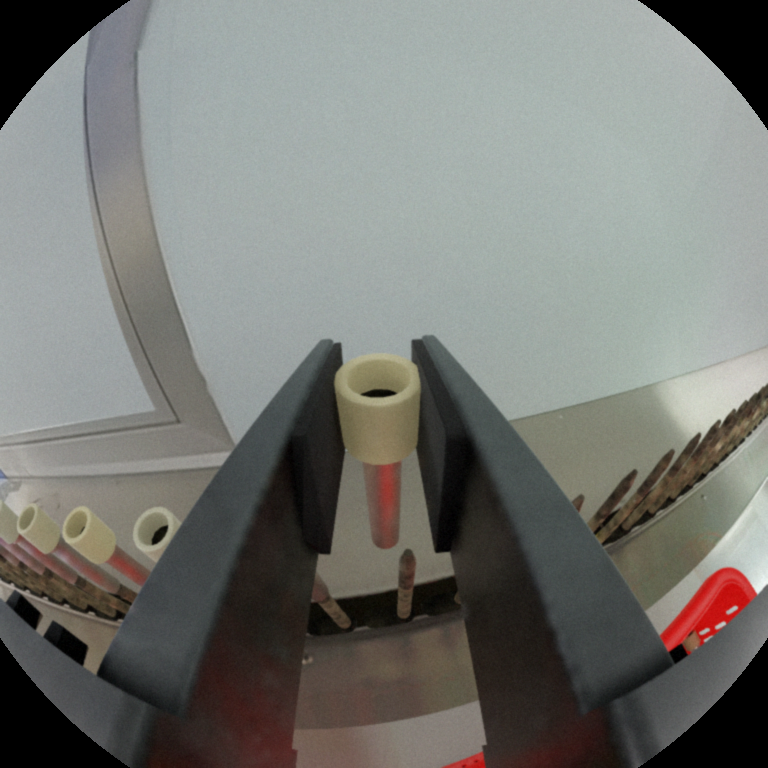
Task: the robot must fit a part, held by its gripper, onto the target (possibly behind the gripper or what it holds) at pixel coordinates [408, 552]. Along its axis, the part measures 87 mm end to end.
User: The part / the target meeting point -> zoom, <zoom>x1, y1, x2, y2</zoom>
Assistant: <zoom>320, 470, 420, 570</zoom>
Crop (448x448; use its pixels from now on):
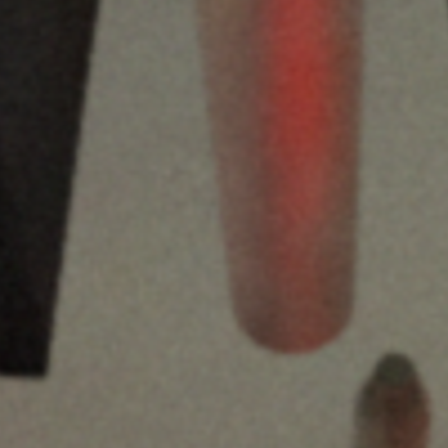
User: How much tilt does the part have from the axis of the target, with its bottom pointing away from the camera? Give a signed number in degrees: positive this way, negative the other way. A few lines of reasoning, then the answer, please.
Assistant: Bottom at (293, 299)
30 mm back along its center line: (285, 145)
If it were straight, that would be at (280, 144)
The difference has a component of 0.3 px toward the camera
At about 10.28 px/mm, that's 0.3 / 10.28 = 0.0 mm
Its top leans asin(0.0 / 30) = 0° that way
=> 0
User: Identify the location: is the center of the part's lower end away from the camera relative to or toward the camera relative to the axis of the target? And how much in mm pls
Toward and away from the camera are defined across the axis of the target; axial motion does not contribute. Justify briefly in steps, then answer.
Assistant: Bottom at (293, 299), target at (394, 369)
Gap along the axis ≈ 12.9 mm
Pushed straight on, it lands at (297, 349)
Its miss has a component of 21.4 px away from the camera
Scale that way ≈ 8.42 px/mm
Offset = 21.4 / 8.42 = 2.5 mm
=> Away, 2.5 mm
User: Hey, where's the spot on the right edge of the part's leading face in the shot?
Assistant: (355, 299)
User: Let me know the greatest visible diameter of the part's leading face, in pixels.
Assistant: 124 px
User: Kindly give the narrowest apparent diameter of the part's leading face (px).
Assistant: 106 px
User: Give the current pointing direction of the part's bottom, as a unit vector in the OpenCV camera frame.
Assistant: [0.02, 0.80, 0.60]
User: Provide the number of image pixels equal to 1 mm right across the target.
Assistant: 9.6
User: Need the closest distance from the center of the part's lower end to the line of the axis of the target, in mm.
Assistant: 10.5 mm
